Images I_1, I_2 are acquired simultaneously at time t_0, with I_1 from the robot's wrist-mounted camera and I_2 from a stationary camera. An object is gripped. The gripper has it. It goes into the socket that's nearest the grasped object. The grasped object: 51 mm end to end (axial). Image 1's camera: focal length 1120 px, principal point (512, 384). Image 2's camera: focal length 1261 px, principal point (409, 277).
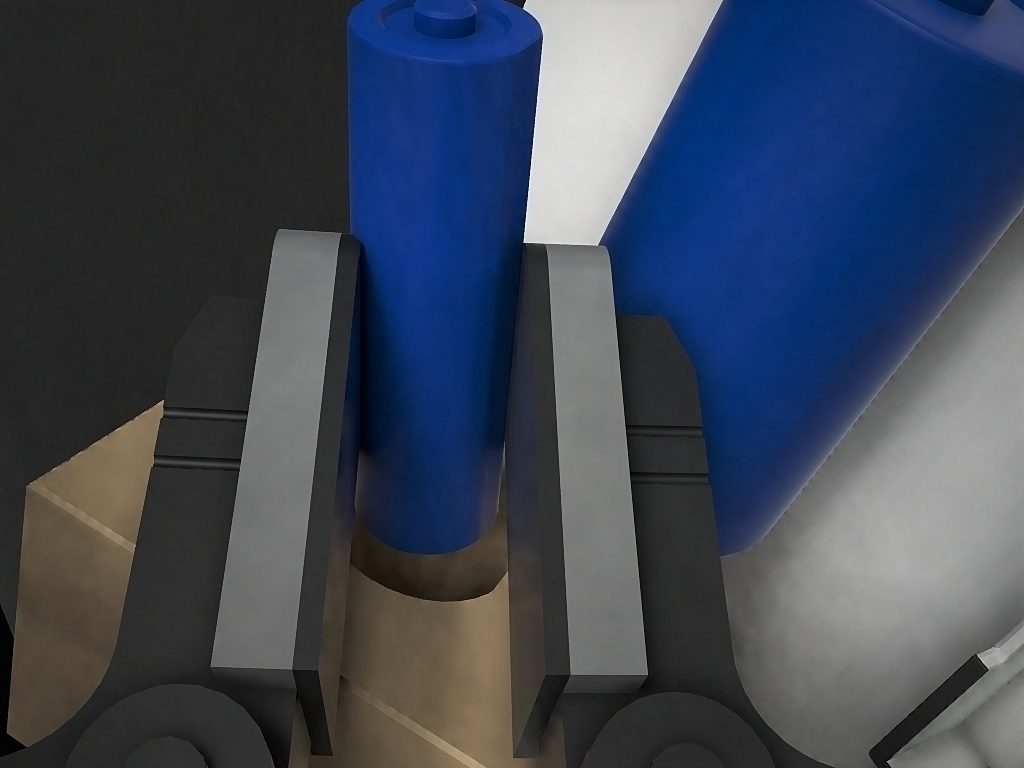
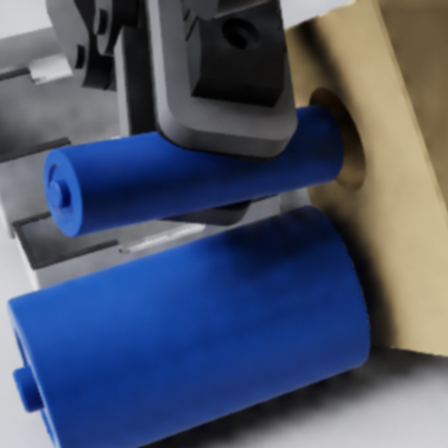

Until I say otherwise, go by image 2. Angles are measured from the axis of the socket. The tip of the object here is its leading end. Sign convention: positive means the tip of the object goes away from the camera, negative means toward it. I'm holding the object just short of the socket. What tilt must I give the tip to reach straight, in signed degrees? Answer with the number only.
-11
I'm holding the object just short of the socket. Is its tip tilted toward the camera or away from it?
Away from the camera.
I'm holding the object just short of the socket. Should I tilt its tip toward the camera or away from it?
Toward the camera.
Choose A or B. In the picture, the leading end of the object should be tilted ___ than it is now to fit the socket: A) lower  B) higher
B
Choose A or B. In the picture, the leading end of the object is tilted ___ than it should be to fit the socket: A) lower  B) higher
A
